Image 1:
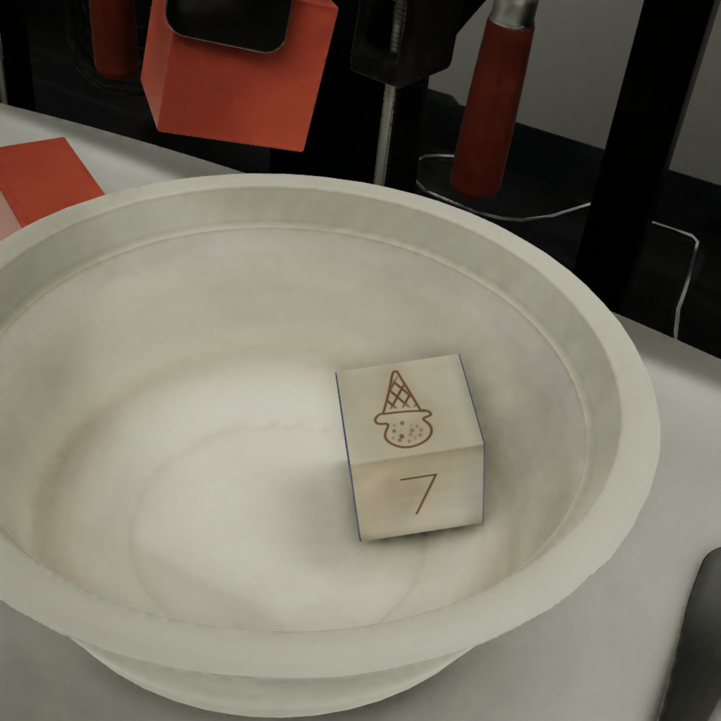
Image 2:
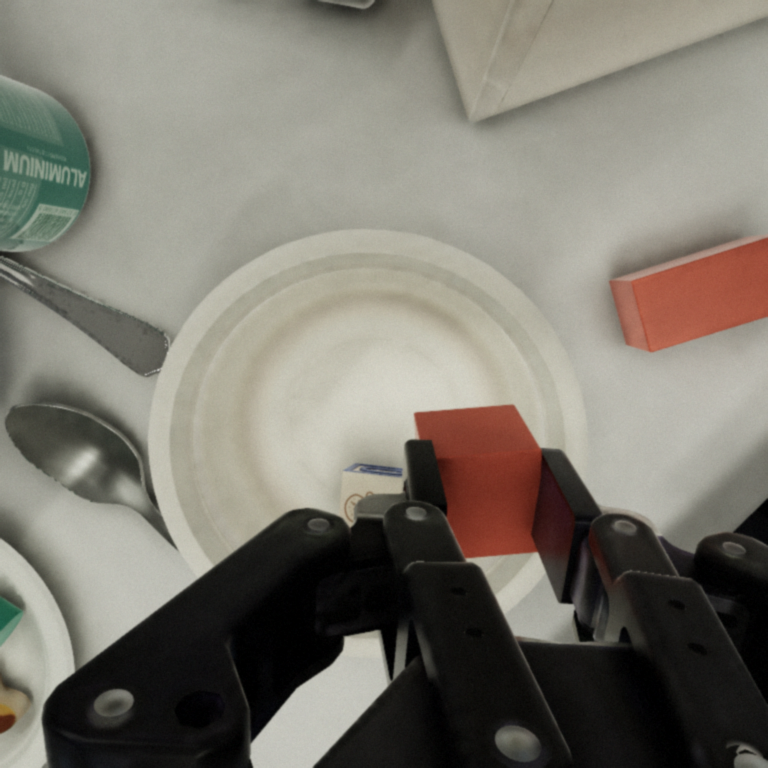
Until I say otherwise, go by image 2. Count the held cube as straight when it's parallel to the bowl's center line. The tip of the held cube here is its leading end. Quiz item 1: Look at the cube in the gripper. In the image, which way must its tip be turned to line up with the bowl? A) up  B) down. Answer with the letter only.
B

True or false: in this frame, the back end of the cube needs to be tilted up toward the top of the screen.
True

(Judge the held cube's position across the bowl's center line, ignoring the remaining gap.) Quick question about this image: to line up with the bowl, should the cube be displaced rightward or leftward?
It should be displaced leftward.

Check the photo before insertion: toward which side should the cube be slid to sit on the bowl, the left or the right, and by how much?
The left, 31.9 mm

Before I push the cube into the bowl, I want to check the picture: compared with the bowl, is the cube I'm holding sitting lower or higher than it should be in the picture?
higher

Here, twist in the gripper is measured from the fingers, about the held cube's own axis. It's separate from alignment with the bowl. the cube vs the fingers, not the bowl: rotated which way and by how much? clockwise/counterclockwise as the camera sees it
counterclockwise, 8°

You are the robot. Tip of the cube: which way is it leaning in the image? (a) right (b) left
b

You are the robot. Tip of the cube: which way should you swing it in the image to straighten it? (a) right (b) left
a

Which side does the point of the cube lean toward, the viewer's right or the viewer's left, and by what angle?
The viewer's left, 5°
